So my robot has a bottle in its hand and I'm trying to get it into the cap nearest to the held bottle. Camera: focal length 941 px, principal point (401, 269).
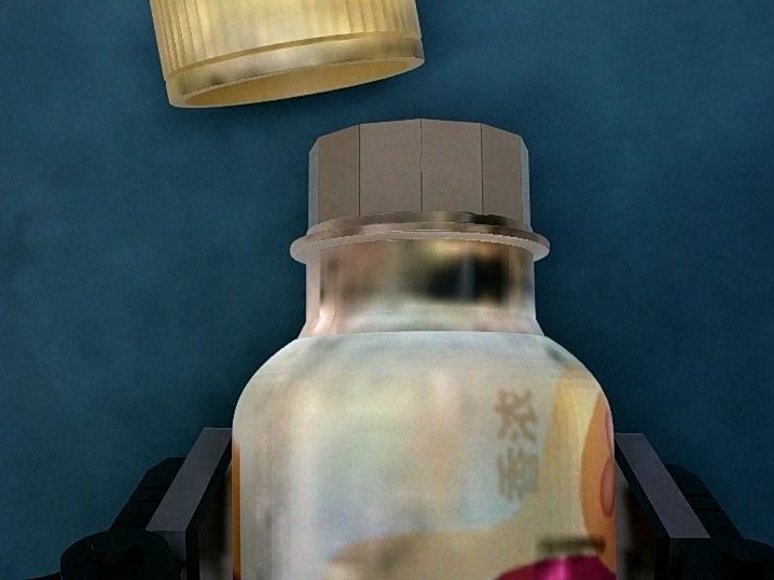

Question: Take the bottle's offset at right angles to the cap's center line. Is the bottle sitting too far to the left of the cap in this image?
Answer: No
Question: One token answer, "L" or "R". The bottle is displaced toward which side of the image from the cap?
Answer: R
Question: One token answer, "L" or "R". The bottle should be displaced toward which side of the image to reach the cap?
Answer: L
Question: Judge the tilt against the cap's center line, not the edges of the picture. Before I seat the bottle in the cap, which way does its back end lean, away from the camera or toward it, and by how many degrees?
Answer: Toward the camera, by 14.6 degrees.
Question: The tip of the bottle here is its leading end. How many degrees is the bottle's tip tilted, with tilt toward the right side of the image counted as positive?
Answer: 9.6°
